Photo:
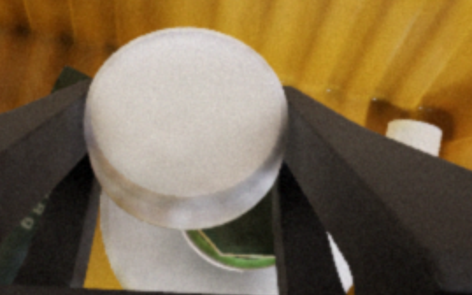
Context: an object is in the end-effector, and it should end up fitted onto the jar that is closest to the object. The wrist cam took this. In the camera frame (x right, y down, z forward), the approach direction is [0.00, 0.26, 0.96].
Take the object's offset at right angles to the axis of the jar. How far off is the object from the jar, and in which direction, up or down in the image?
5.5 mm up

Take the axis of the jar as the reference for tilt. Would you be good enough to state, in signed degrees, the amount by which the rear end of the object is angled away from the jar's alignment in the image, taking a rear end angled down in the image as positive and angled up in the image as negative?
-16°

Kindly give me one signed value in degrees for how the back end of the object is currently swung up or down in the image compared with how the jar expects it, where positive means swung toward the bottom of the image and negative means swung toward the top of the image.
-16°
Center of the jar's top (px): (252, 186)
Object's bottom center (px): (186, 137)
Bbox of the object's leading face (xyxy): [88, 57, 283, 230]
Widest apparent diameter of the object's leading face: 195 px
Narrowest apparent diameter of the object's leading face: 172 px
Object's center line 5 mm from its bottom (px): (186, 122)
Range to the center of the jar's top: 12.5 cm
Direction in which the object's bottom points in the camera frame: [-0.01, 0.51, 0.86]

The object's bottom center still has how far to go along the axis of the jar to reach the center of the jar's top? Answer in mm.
Hard to tell from nearly end-on: about 12 to 26 mm. A look from the side would settle it.
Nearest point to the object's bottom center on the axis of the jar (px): (261, 171)
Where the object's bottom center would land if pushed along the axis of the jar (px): (186, 157)
